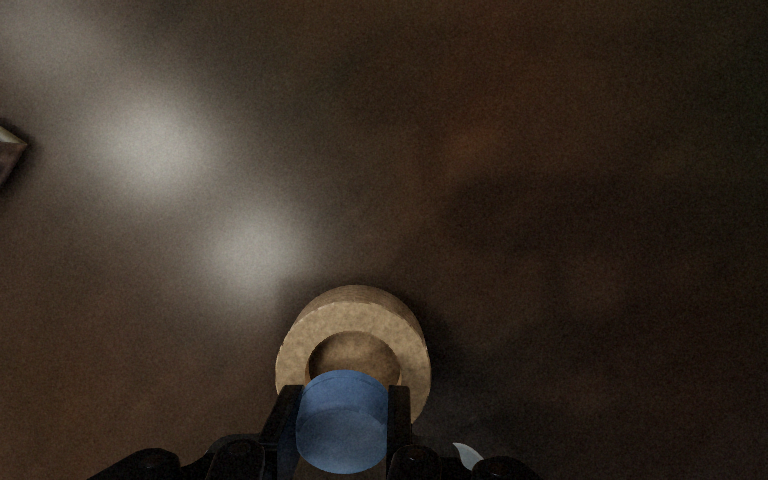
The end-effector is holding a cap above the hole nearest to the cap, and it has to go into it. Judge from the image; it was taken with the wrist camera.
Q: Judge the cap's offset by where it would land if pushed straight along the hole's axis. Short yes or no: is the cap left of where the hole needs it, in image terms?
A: Yes

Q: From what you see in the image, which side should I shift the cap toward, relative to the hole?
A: The right

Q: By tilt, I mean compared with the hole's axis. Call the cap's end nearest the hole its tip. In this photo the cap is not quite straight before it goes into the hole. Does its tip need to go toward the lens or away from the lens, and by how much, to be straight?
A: Away from the lens, 17.1°

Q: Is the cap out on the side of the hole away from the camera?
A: Yes

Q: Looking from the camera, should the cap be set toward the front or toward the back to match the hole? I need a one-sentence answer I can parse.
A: It should be set toward the front.
